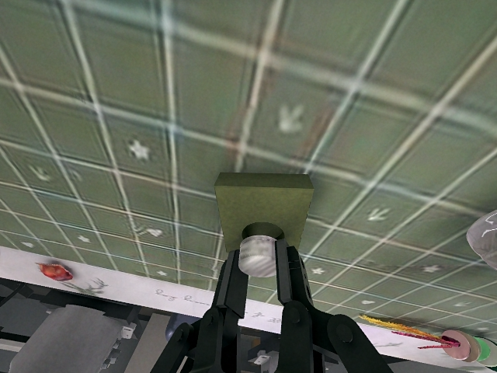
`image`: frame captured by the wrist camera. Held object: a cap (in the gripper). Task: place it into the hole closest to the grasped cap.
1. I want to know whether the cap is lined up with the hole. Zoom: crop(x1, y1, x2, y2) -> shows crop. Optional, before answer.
crop(220, 190, 320, 290)
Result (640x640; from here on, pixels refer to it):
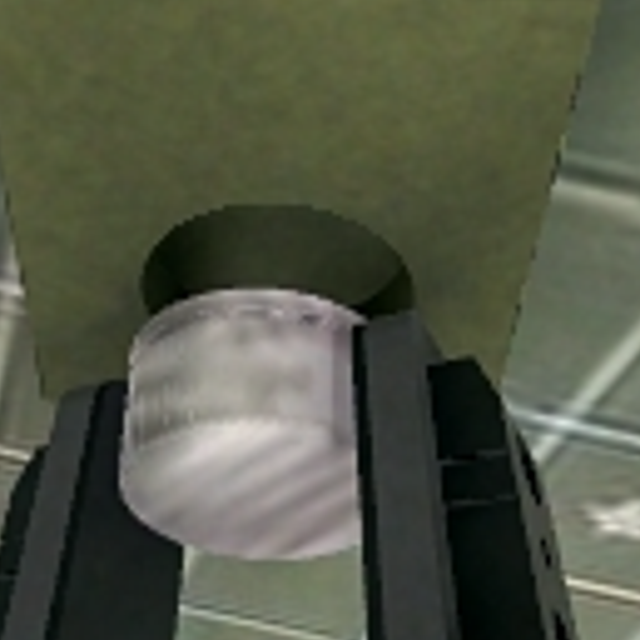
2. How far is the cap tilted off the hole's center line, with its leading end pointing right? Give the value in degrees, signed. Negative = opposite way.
-2
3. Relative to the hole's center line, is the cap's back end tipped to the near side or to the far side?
far side
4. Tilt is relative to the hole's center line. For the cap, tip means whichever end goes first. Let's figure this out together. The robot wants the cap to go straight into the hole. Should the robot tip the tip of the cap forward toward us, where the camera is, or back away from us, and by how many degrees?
Back away from us, 3 degrees.
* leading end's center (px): [260, 364]
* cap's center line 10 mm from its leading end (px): [260, 446]
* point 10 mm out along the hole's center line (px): [273, 367]
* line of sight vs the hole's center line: 53 deg
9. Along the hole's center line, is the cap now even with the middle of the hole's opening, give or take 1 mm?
no
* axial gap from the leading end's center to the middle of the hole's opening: 0.0098 m
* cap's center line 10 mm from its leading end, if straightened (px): [257, 443]
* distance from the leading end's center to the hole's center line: 0.0016 m
